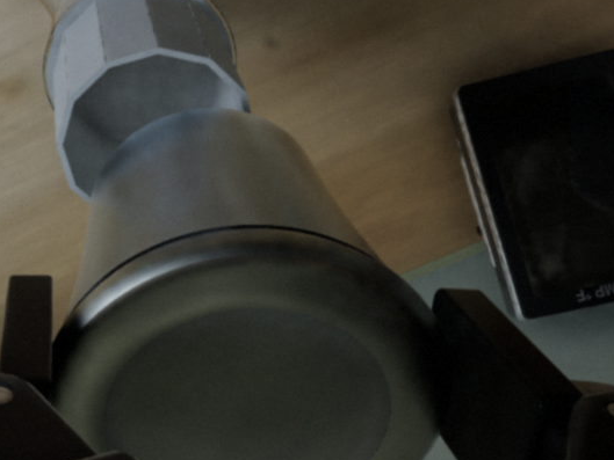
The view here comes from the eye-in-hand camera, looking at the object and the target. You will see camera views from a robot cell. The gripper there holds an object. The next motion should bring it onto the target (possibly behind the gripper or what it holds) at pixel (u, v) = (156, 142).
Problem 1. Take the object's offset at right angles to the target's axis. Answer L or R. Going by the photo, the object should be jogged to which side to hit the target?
L

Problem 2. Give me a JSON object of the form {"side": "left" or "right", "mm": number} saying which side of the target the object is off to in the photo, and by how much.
{"side": "right", "mm": 6.1}

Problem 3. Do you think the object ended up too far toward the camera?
No

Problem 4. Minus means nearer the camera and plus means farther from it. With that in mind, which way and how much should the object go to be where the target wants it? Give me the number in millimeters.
-13.4 mm

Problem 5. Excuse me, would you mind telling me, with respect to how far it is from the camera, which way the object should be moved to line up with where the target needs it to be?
Nearer the camera

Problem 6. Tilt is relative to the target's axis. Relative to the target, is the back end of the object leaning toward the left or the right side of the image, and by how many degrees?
Toward the left side, 3 degrees
